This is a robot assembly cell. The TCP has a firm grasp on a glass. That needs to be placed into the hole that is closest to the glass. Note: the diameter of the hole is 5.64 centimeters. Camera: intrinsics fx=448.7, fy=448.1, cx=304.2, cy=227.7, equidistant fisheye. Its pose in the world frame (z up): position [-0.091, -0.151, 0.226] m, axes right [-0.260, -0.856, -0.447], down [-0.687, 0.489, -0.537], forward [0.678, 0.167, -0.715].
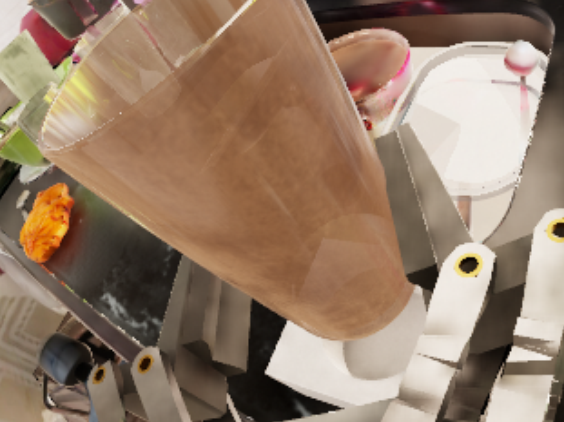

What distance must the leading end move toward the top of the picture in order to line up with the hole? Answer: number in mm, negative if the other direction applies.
2.5
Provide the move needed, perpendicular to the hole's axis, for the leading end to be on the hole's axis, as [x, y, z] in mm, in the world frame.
[4.1, 4.8, 0.0]
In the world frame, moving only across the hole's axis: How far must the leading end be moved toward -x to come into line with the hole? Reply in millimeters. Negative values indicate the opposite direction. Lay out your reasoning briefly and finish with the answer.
Move to the right ≈ -5.8 mm, along [-0.29, -0.96, 0.00]
Move toward the bottom of the picture ≈ -2.5 mm, along [-0.96, 0.29, 0.00]
x: -5.8 × -0.29 + -2.5 × -0.96 = 4.1 mm
Answer: -4.1
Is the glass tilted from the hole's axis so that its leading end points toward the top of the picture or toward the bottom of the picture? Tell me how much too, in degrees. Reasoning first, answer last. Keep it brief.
Leading end at (352, 277)
50 mm back along its center line: (286, 200)
If it were straight, that would be at (288, 198)
The difference has a component of 1.1 px toward the bottom of the picture
At about 2.65 px/mm, that's 1.1 / 2.65 = 0.4 mm
Its back end leans asin(0.4 / 50) = 0° that way
Answer: 0 deg
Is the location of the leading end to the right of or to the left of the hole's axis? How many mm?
right, 5.8 mm
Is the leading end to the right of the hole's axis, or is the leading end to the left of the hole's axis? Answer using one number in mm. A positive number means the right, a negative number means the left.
5.8
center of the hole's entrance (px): (377, 321)
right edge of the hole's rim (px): (437, 307)
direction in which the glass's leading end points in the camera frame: [0.46, 0.53, 0.72]
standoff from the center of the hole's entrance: 46.1 mm
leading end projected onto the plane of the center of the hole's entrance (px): (389, 323)
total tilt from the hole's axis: 1 deg
